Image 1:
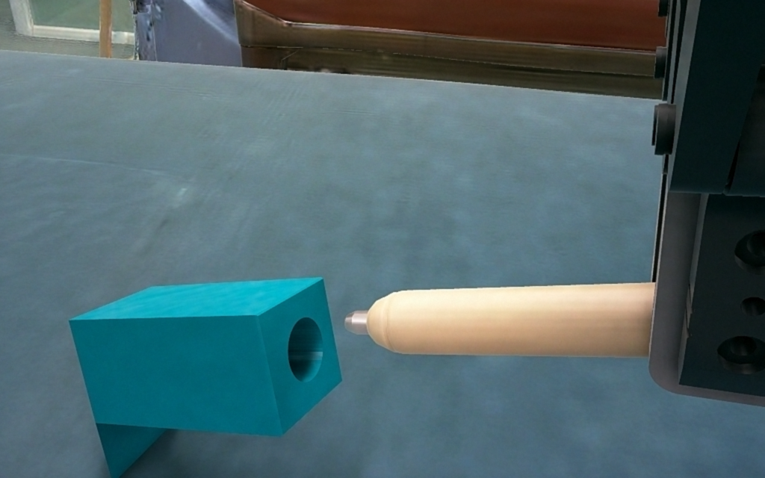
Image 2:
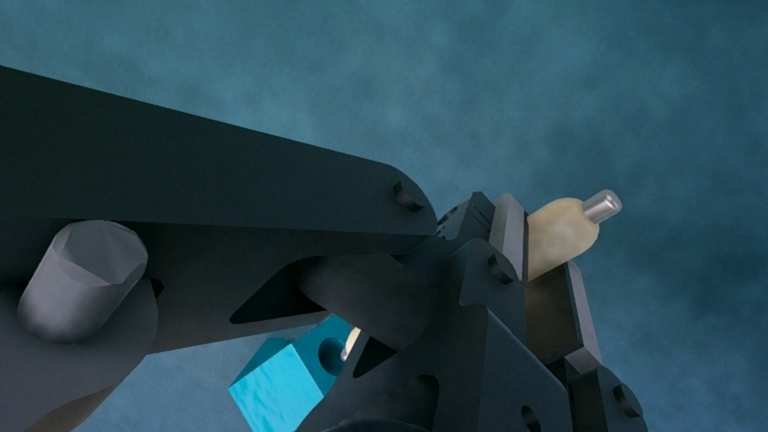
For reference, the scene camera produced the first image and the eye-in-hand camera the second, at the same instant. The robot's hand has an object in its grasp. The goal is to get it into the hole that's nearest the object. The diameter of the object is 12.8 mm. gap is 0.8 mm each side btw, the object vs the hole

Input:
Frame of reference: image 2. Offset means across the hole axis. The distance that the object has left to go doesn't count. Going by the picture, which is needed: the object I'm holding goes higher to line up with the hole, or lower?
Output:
higher
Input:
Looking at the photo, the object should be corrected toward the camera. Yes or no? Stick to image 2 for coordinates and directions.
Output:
No
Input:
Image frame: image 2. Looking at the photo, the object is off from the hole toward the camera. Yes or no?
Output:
Yes
